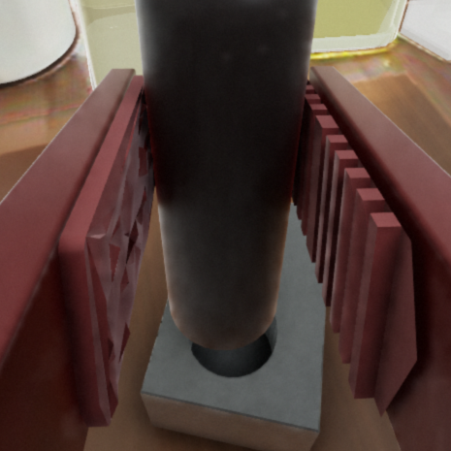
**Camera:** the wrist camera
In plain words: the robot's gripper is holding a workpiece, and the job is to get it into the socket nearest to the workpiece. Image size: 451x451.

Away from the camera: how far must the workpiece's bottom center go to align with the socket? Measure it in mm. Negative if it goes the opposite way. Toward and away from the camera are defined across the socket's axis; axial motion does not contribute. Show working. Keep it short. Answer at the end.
Bottom at x=223, y=300, socket at x=232, y=328
Gap along the axis ≈ 27.5 mm
Pushed straight in, it lands at x=222, y=347
Its miss has a component of 19.9 px towards the camera
Scale that way ≈ 3.98 px/mm
Offset = 19.9 / 3.98 = 5.0 mm
Answer: 5.0
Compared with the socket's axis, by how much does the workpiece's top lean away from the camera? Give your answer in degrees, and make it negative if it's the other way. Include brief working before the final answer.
If it were straight, the workpiece would be seen about 24° from end-on
It's seen about 31° from end-on
Its top leans 31 - 24 = 7° away from the camera, so its bottom points towards the camera
Answer: 7
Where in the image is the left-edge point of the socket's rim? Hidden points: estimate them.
x=187, y=326
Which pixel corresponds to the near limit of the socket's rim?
x=231, y=377
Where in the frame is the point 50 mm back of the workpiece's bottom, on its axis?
x=225, y=119
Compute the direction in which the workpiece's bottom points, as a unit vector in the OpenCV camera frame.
[-0.02, 0.79, 0.61]
